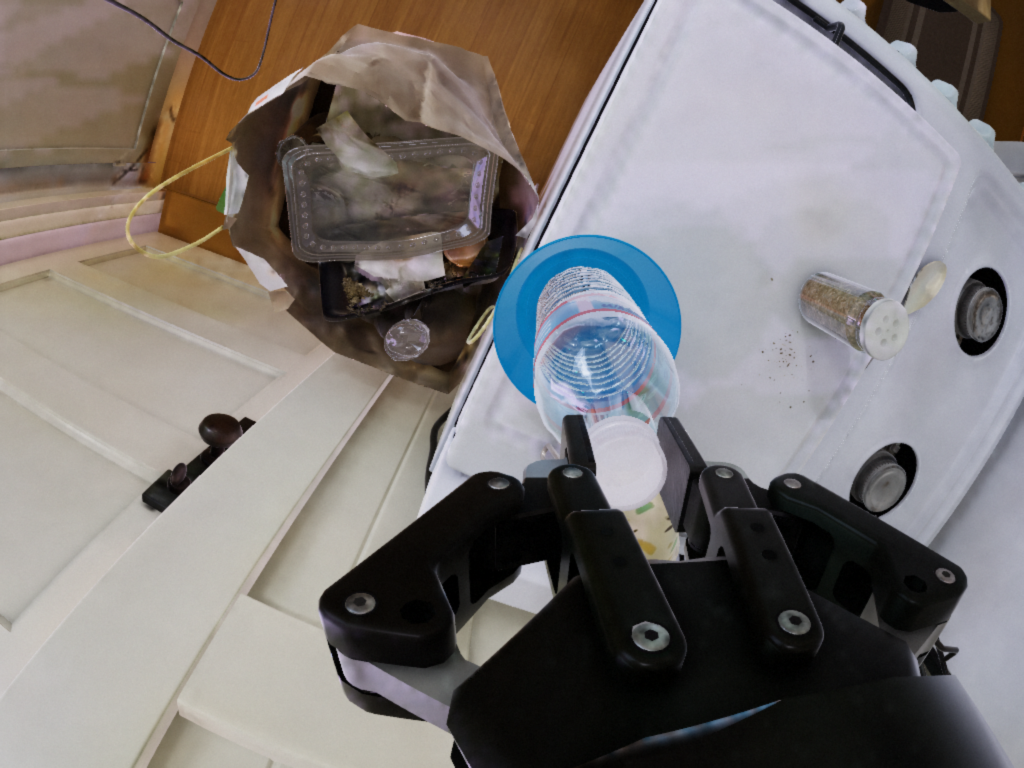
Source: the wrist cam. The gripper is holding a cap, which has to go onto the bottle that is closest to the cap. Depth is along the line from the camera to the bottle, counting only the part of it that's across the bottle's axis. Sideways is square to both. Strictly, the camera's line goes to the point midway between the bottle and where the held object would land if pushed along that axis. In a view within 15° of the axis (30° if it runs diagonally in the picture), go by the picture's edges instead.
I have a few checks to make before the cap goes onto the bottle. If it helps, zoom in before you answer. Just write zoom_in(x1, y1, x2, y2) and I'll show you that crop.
zoom_in(540, 400, 690, 550)
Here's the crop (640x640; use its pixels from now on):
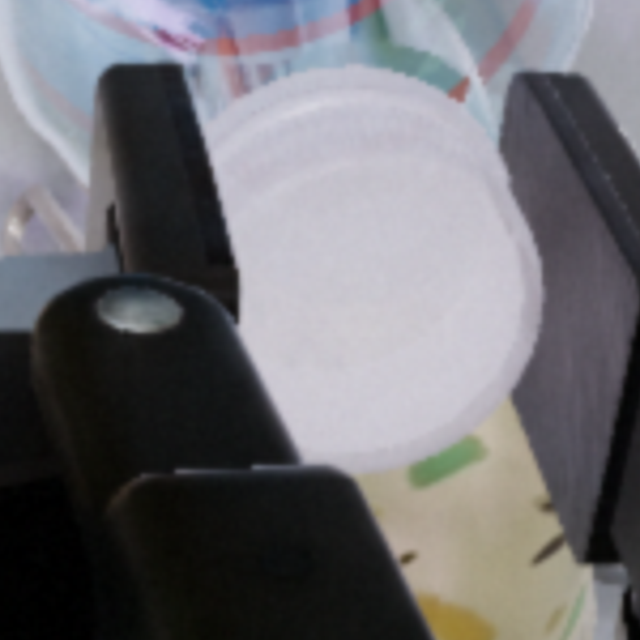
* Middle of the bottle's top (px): (359, 178)
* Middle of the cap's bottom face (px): (336, 235)
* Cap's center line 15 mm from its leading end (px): (367, 324)
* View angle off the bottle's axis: 29°
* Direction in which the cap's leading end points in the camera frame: [0.04, -0.30, 0.95]
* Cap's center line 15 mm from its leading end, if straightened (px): (365, 336)
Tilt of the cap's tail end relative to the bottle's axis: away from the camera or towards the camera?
Towards
